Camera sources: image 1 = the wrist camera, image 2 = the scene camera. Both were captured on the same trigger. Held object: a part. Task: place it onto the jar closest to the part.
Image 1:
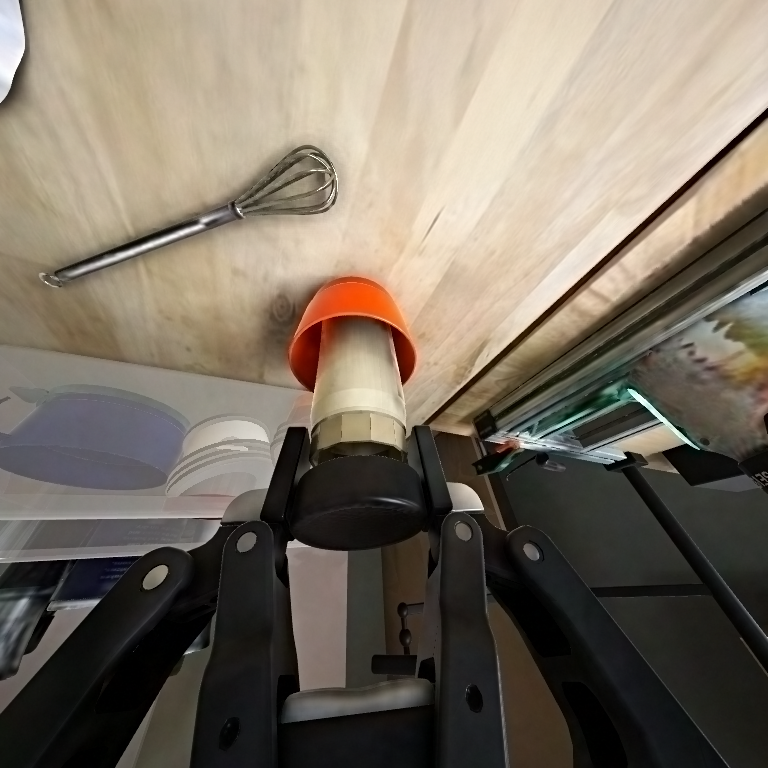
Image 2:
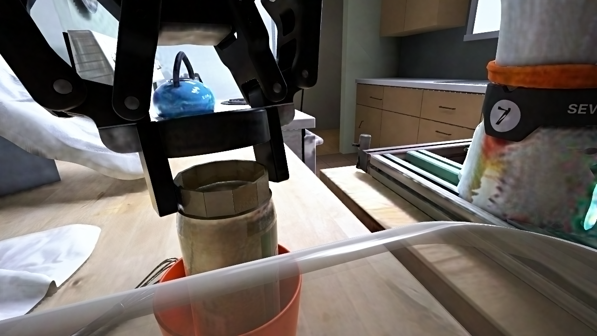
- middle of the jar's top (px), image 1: (359, 462)
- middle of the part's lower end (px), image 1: (360, 487)
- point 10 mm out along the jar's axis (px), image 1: (359, 486)
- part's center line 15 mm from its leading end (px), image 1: (360, 530)
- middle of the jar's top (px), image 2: (222, 173)
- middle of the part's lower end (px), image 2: (218, 148)
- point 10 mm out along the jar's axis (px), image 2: (220, 152)
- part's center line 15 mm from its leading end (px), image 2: (211, 115)
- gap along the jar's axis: 11.4 mm
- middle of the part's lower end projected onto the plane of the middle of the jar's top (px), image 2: (221, 171)
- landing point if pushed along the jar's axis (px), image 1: (360, 460)
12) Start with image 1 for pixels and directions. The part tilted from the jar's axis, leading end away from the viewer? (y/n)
yes
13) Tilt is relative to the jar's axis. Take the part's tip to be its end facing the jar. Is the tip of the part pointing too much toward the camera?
No
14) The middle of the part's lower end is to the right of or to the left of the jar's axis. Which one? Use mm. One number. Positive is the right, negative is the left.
0.2
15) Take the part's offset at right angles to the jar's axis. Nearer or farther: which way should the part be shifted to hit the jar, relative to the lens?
Farther
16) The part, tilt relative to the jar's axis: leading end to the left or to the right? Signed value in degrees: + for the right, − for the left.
1
